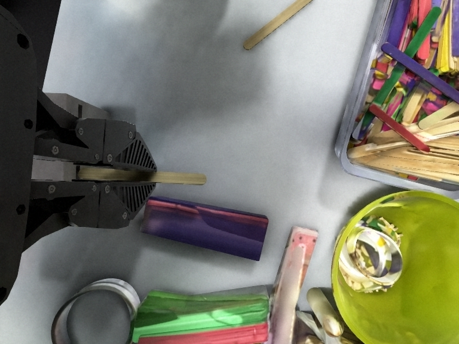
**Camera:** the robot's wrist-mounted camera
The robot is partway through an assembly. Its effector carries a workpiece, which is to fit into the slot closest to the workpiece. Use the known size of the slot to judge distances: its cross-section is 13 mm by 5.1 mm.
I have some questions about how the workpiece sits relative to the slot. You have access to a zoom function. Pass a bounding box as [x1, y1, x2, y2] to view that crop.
[50, 120, 150, 220]
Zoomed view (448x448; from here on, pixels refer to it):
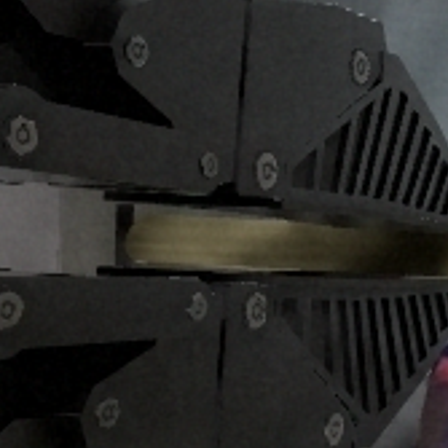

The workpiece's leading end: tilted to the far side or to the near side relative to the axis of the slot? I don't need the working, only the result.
far side

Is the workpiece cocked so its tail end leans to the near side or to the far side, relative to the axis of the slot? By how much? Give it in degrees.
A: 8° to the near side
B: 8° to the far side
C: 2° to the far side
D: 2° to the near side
D

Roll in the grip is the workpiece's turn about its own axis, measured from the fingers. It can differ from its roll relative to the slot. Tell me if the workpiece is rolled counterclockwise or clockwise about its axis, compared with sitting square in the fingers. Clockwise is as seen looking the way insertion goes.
clockwise

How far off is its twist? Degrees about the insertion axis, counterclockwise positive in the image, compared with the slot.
-22

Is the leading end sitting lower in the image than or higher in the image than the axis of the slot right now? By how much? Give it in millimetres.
higher, 0.1 mm

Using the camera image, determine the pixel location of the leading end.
[128, 238]

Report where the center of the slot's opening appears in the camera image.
[124, 238]

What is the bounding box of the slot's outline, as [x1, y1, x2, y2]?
[114, 204, 134, 273]

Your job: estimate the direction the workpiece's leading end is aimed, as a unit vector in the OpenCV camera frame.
[-1.00, -0.05, 0.07]

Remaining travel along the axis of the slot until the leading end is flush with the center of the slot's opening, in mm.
1.0 mm

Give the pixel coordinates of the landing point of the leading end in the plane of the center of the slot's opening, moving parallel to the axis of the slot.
[123, 237]

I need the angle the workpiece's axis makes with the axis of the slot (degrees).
2°

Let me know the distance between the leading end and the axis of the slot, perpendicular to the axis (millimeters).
0.2 mm
